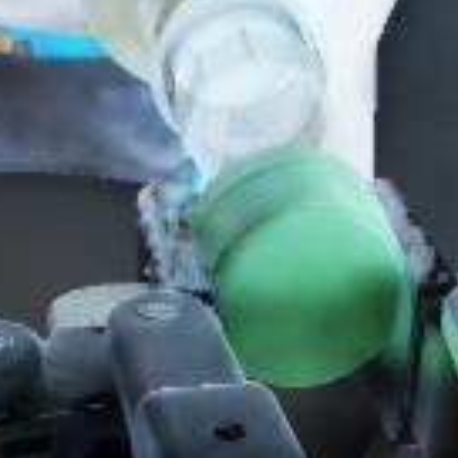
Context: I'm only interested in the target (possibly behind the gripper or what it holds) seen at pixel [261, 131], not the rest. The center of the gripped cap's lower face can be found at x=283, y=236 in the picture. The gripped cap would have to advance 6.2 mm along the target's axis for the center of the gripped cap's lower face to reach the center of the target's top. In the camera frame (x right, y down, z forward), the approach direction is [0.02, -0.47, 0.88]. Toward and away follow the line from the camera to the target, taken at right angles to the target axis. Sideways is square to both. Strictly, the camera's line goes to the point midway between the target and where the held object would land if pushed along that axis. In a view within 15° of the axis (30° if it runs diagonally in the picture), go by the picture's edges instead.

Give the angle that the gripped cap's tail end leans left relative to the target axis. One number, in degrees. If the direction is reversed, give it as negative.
-1.9
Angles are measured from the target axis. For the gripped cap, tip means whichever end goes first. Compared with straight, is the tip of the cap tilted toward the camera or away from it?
The tip is tilted 3.7° away from the camera.
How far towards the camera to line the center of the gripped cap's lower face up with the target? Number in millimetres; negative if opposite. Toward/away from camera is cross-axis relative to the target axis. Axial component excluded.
12.3
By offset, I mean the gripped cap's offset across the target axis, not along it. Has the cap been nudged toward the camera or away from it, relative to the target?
Away from it
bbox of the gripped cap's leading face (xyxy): [185, 144, 378, 322]
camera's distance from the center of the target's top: 16.0 cm
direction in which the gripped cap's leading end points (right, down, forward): [0.01, -0.40, 0.92]
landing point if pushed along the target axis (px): x=275, y=212
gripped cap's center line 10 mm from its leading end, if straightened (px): x=295, y=277
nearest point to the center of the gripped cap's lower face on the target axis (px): x=269, y=153
